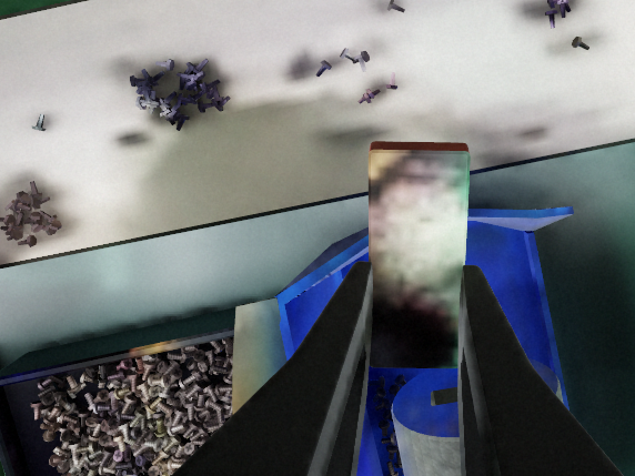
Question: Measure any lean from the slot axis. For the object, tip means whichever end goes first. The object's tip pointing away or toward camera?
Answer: away
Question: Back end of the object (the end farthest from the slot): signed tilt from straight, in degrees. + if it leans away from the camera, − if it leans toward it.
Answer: -13°
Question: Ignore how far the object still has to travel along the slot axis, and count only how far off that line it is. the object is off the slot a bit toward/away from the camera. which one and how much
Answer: toward, 8 mm
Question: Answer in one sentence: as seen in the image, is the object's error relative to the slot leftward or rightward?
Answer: Its error is leftward.
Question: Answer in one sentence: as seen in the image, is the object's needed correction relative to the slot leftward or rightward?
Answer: Its needed correction is rightward.
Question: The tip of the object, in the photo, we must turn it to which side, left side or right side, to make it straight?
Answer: right
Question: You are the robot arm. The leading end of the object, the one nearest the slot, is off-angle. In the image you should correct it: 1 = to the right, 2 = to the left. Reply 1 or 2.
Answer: 1
